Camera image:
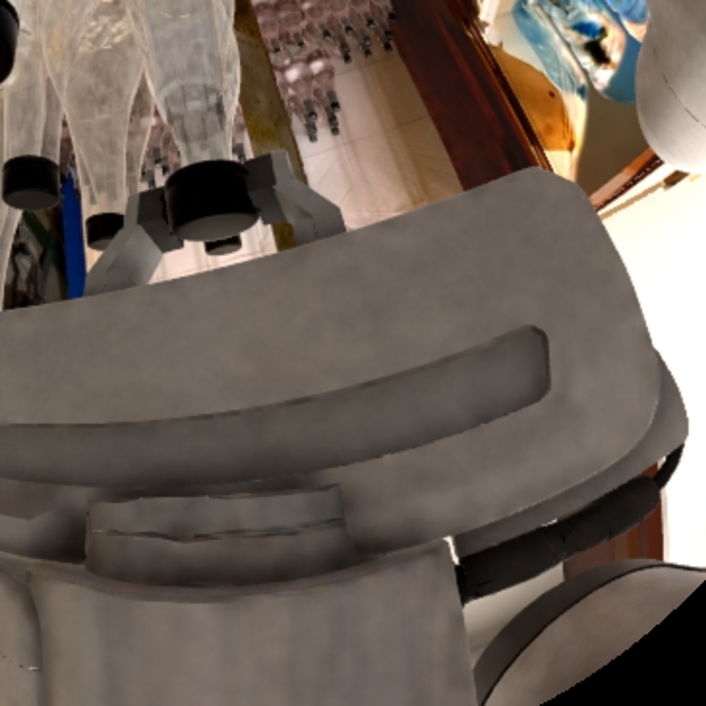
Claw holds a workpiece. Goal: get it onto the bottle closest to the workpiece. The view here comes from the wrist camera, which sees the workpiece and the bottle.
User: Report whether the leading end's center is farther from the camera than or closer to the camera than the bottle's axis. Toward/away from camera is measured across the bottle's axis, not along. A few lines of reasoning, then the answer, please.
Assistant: Leading end at x=207, y=180, bottle at x=197, y=128
Gap along the axis ≈ 28.3 mm
Pushed straight on, it lands at x=194, y=111
Its miss has a component of 16.4 px closer to the camera
Scale that way ≈ 1.37 px/mm
Offset = 16.4 / 1.37 = 12.0 mm
Final answer: Closer

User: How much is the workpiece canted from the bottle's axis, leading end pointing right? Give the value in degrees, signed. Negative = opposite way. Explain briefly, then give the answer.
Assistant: Leading end at x=207, y=180
10 mm back along its center line: x=212, y=206
If it were straight, that would be at x=212, y=206
The difference has a component of 0.1 px left
At about 2.99 px/mm, that's 0.1 / 2.99 = 0.0 mm
Its back end leans asin(0.0 / 10) = 0° that way
Final answer: 0

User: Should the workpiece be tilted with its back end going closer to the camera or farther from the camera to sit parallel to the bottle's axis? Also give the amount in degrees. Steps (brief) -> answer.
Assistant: If it were straight, the workpiece would be seen about 66° from end-on
It's seen about 65° from end-on
Its back end leans 66 - 65 = 1° closer to the camera, so its leading end points farther from the camera
Final answer: 1° farther
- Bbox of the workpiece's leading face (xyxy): [163, 159, 250, 198]
